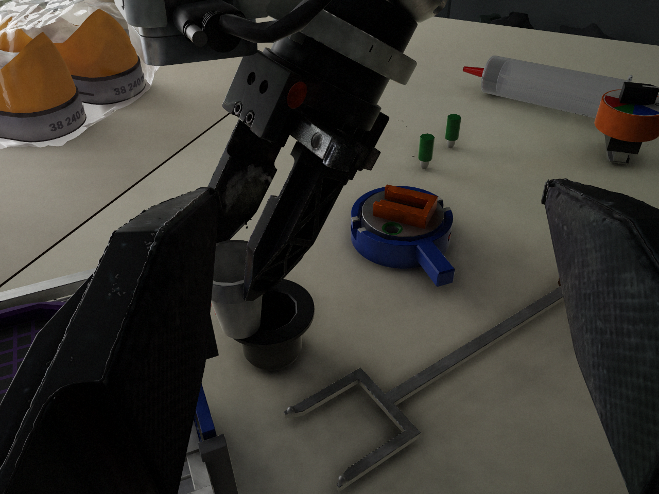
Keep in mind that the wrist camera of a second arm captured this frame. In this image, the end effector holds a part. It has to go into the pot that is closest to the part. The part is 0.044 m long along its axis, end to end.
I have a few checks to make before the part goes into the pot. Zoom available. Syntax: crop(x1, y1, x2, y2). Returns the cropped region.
crop(180, 240, 390, 450)
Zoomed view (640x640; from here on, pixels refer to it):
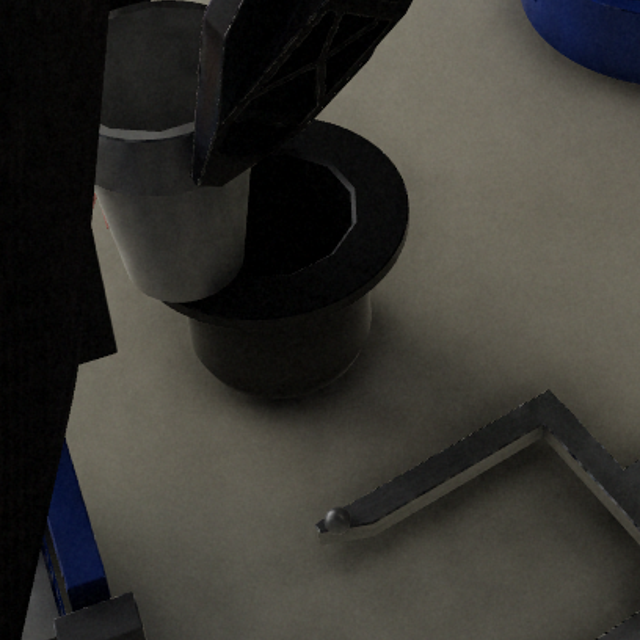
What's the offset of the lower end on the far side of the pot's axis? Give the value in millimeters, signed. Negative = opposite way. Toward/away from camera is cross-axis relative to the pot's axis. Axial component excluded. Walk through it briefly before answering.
Lower end at [185, 258], pot at [267, 210]
Gap along the axis ≈ 1.2 mm
Pushed straight in, it lands at [186, 263]
Its miss has a component of 39.3 px toward the camera
Scale that way ≈ 4.14 px/mm
Offset = 39.3 / 4.14 = 9.5 mm
=> -9.5
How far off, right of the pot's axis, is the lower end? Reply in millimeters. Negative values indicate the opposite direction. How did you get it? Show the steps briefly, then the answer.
Lower end at [185, 258], pot at [267, 210]
Gap along the axis ≈ 1.2 mm
Pushed straight in, it lands at [186, 263]
Its miss has a component of 87.8 px left
Scale that way ≈ 5.8 px/mm
Offset = 87.8 / 5.8 = 15.1 mm
=> -15.1
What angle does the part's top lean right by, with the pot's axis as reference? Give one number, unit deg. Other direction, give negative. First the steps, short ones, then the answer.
Lower end at [185, 258]
30 mm back along its center line: [166, 131]
If it were straight, that would be at [164, 129]
The difference has a component of 1.6 px right
At about 6.34 px/mm, that's 1.6 / 6.34 = 0.3 mm
Its top leans asin(0.3 / 30) = 1° that way, so its lower end points left
=> 1
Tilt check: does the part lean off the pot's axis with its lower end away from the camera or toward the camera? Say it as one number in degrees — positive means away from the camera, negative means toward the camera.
1
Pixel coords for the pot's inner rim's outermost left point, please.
[180, 224]
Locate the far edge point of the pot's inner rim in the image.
[257, 152]
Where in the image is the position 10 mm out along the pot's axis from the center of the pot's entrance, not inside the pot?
[262, 170]
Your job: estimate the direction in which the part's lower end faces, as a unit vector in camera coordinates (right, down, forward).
[0.00, 0.76, 0.65]
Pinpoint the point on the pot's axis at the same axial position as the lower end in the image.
[267, 206]
